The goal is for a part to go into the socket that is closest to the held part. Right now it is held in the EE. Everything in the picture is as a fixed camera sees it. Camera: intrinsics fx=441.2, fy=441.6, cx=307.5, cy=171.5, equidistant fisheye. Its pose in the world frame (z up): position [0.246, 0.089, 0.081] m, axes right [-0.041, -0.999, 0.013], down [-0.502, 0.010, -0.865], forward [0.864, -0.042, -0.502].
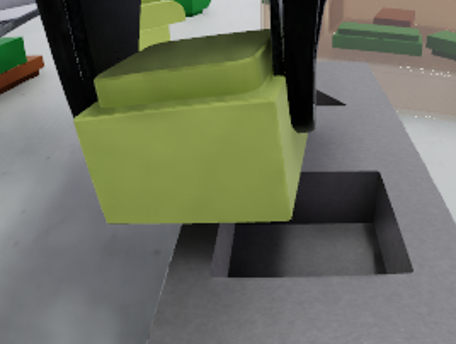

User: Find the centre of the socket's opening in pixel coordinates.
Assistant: (308, 215)

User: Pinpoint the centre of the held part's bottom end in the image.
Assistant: (216, 175)

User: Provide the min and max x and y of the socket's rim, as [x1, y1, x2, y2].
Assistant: [209, 170, 414, 277]

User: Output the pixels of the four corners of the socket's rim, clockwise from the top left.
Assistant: (230, 172), (379, 170), (414, 272), (209, 277)

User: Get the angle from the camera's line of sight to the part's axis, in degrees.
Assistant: 64°

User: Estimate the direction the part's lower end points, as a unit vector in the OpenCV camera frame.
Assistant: [0.09, 0.88, 0.46]

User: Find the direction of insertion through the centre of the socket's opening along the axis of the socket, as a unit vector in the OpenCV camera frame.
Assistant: [-0.01, 0.86, 0.50]

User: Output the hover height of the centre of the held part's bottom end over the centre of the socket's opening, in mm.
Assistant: 7 mm

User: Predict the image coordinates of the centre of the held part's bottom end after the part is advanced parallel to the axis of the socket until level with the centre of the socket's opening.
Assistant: (219, 206)

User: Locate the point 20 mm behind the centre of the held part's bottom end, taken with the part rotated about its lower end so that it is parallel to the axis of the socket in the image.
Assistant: (207, 72)

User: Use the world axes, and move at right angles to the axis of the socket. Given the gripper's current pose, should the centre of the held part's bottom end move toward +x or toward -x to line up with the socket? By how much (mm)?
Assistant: -x, 3 mm

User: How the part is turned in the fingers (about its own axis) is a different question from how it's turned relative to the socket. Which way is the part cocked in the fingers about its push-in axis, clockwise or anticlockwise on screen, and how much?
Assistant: clockwise, 5°

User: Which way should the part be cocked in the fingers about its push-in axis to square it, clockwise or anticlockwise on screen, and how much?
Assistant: anticlockwise, 5°

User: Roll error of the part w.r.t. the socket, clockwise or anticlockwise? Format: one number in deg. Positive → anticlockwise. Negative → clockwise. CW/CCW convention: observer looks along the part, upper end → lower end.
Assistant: -7

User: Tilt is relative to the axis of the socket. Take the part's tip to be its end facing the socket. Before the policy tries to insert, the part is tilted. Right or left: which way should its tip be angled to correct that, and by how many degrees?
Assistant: Left, 6 degrees

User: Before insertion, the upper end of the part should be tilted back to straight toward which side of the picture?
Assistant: Right

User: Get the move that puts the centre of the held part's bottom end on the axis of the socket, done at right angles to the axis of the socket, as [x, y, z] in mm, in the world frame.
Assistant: [-3.3, -17.1, 0.0]

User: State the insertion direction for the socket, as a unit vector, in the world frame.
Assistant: [0.00, 0.00, -1.00]

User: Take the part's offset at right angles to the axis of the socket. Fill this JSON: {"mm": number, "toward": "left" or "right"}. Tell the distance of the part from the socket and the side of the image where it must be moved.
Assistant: {"mm": 17, "toward": "right"}

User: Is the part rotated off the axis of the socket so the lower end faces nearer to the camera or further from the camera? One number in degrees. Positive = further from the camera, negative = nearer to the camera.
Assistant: -3

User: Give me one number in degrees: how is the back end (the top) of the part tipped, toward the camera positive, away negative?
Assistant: -3°

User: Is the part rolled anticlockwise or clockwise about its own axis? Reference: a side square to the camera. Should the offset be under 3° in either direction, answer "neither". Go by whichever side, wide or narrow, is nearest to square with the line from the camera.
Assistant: clockwise

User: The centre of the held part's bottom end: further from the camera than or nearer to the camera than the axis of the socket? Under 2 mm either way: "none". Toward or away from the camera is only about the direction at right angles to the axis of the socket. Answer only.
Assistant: further
